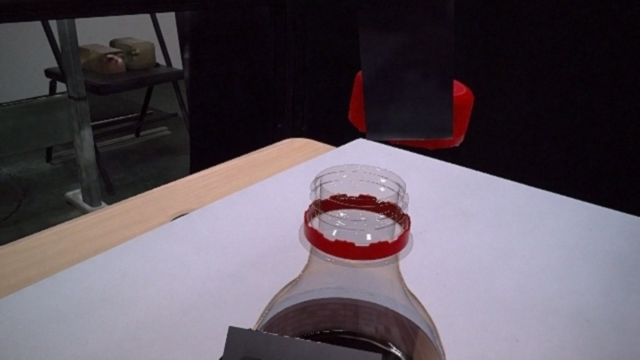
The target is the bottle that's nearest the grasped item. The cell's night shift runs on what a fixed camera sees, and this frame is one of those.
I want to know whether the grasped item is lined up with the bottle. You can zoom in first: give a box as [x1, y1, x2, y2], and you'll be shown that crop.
[200, 30, 520, 350]
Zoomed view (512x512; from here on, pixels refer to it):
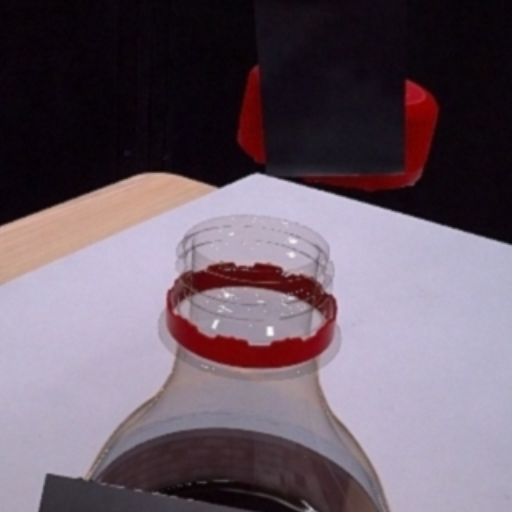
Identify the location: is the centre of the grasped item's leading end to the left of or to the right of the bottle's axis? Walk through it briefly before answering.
Bottom at (328, 155), bottle at (256, 242)
Gap along the axis ≈ 16.7 mm
Pushed straight on, it lands at (317, 248)
Its miss has a component of 61.3 px right
Scale that way ≈ 5.92 px/mm
Offset = 61.3 / 5.92 = 10.4 mm
=> Right
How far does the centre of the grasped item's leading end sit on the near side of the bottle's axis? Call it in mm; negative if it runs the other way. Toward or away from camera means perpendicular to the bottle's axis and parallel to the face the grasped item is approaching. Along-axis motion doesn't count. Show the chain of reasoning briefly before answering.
Bottom at (328, 155), bottle at (256, 242)
Gap along the axis ≈ 16.7 mm
Pushed straight on, it lands at (317, 248)
Its miss has a component of 0.6 px to the near side
Scale that way ≈ 2.4 px/mm
Offset = 0.6 / 2.4 = 0.2 mm
=> +0.2
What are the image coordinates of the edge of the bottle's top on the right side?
(330, 249)
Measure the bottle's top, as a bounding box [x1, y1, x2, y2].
[183, 214, 329, 275]
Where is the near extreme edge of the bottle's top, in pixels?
(250, 274)
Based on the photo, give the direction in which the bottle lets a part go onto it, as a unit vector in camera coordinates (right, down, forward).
[-0.04, 0.91, 0.41]
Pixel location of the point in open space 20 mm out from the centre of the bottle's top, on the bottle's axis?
(265, 129)
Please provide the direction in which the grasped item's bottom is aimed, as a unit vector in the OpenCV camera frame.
[-0.14, 0.89, 0.43]
